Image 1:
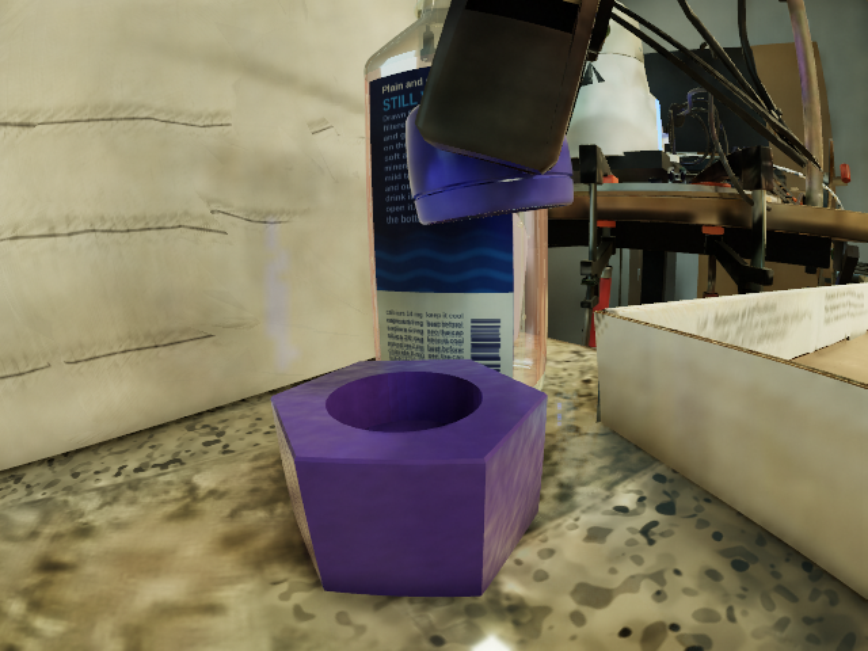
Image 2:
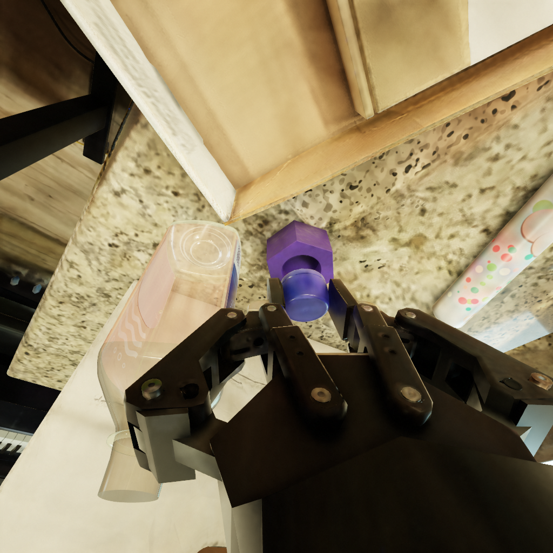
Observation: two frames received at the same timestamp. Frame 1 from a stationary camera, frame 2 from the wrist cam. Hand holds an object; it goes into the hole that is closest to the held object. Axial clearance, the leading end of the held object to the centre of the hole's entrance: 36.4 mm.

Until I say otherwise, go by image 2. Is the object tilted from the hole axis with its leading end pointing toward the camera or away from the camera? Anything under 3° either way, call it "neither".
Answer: Toward

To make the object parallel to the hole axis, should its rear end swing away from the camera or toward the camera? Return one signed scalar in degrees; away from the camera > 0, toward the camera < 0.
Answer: -7.0

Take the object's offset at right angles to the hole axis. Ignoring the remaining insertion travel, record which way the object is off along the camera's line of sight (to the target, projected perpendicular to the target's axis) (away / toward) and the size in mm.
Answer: Toward, 19.6 mm

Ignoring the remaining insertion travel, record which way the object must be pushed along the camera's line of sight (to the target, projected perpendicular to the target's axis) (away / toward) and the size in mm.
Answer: Away, 19.6 mm
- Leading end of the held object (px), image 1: [497, 213]
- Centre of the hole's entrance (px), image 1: [403, 396]
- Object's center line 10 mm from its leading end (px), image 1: [489, 162]
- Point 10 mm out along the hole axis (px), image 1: [401, 350]
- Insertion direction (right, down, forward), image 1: [0.03, 0.98, 0.22]
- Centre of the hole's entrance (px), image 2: [301, 271]
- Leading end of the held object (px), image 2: [302, 283]
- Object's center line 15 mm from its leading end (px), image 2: [304, 301]
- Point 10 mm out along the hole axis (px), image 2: [302, 279]
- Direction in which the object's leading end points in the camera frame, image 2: [-0.04, -0.74, 0.68]
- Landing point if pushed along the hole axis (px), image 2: [298, 251]
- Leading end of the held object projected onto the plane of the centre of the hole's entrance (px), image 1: [498, 394]
